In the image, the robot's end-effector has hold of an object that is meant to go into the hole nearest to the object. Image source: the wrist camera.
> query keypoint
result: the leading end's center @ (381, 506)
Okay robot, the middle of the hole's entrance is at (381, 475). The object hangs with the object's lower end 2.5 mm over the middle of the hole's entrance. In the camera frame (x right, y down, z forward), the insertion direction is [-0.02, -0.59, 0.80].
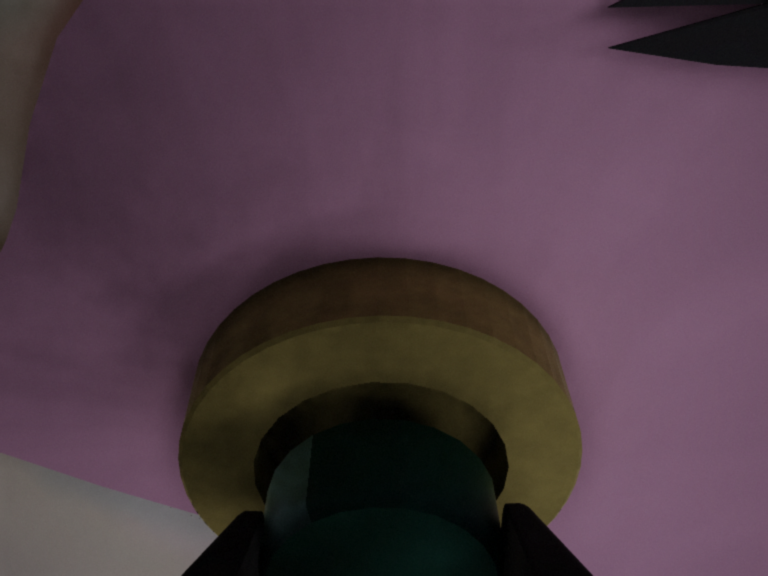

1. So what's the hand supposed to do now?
Tilt the object's back end 5° away from the camera, pivoting on its leading end. Shift the object 4.1 mm towards the camera. Then push it straight in.

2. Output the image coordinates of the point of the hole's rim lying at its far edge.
(383, 552)

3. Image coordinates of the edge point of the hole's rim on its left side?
(254, 479)

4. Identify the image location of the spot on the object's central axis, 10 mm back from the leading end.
(381, 560)

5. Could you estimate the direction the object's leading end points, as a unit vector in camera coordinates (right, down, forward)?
[-0.01, -0.52, 0.85]

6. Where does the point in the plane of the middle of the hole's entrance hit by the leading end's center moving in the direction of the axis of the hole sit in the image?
(381, 493)

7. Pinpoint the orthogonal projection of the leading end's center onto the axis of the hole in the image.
(381, 488)
